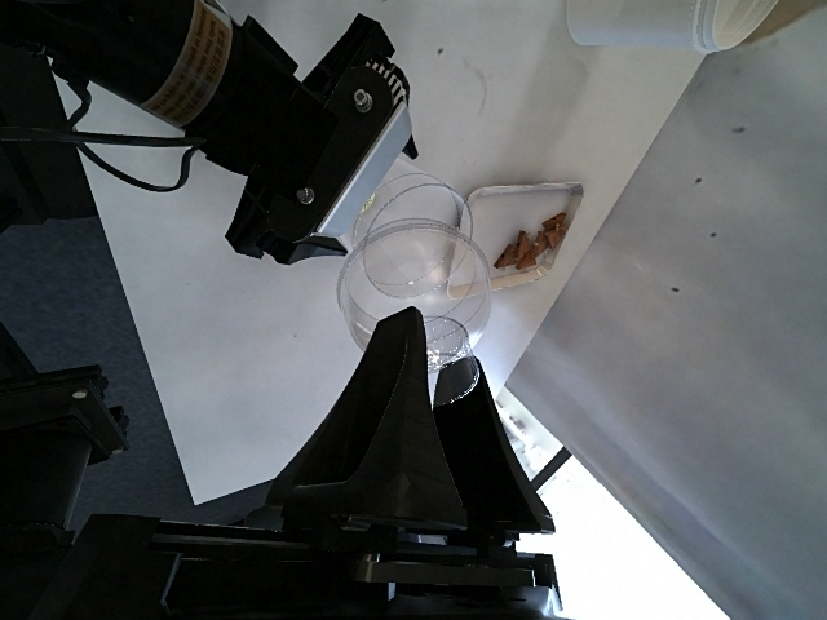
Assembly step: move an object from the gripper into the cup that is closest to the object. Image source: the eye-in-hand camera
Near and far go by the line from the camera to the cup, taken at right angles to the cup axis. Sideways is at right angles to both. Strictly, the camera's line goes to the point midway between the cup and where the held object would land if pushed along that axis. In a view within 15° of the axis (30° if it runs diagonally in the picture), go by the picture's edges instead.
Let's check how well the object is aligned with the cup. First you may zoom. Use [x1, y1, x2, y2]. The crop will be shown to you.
[210, 90, 640, 520]
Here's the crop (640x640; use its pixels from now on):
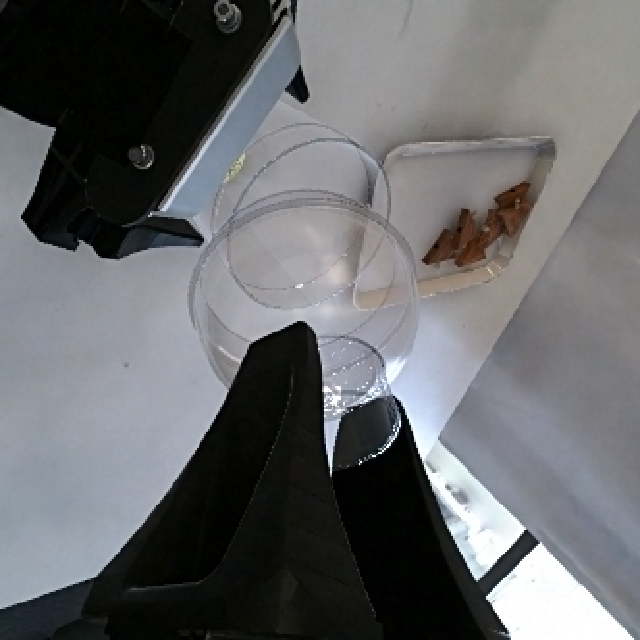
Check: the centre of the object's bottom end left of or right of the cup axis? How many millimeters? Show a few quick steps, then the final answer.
Leading end at (300, 280), cup at (315, 233)
Gap along the axis ≈ 27.2 mm
Pushed straight in, it lands at (272, 249)
Its miss has a component of 41.2 px left
Scale that way ≈ 2.22 px/mm
Offset = 41.2 / 2.22 = 18.6 mm
So: left, 18.6 mm
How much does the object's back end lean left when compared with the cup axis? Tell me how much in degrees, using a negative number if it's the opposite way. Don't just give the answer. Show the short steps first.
Leading end at (300, 280)
50 mm back along its center line: (319, 372)
If it were straight, that would be at (369, 359)
The difference has a component of 43.3 px left
At about 3.04 px/mm, that's 43.3 / 3.04 = 14.2 mm
Its back end leans asin(14.2 / 50) = 16° that way, so its leading end points right
So: 16
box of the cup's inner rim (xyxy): [230, 142, 388, 305]
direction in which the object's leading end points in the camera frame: [-0.13, -0.67, 0.73]
